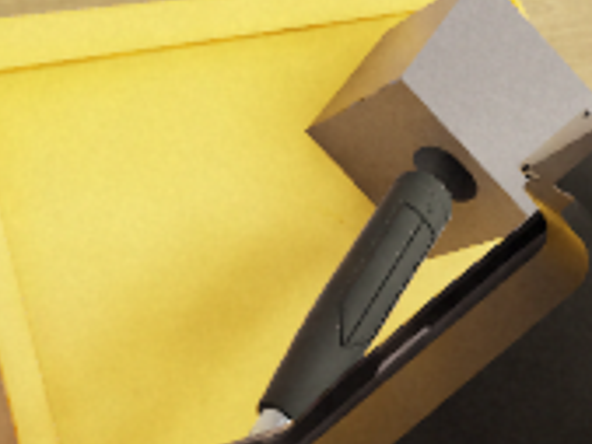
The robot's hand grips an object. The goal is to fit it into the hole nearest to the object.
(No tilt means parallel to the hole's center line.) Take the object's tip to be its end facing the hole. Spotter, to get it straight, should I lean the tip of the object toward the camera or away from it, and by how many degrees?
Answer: Toward the camera, 7°
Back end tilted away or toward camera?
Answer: toward
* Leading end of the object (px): [427, 191]
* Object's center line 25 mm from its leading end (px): [389, 249]
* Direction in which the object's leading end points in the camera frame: [0.52, -0.50, 0.70]
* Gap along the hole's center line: 0.87 cm
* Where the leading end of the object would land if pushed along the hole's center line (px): [440, 171]
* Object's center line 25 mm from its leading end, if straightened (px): [387, 255]
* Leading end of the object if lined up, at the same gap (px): [432, 194]
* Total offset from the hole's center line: 0.16 cm
